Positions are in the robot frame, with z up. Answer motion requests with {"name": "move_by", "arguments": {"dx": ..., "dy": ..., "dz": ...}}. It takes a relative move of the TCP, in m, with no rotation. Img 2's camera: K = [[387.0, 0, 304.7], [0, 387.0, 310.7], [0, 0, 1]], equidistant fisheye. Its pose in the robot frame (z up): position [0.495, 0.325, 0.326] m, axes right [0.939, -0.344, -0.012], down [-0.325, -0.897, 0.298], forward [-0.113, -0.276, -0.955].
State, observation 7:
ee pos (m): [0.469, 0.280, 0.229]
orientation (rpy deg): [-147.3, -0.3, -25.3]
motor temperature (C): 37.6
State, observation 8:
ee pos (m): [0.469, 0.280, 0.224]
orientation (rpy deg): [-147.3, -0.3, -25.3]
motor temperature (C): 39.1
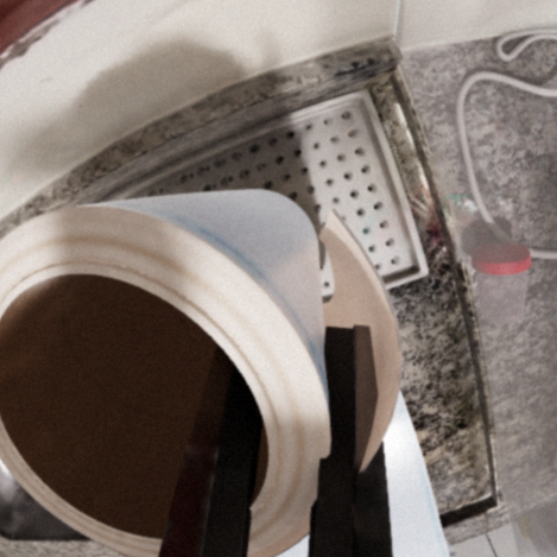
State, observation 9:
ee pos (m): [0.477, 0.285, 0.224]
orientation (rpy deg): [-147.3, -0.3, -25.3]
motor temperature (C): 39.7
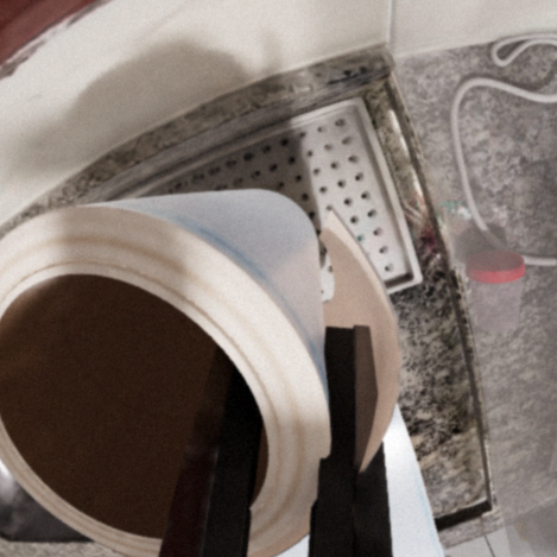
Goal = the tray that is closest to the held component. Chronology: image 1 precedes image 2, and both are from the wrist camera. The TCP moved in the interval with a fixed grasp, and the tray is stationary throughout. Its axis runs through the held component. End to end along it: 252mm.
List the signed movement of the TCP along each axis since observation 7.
[0.008, 0.005, -0.005]
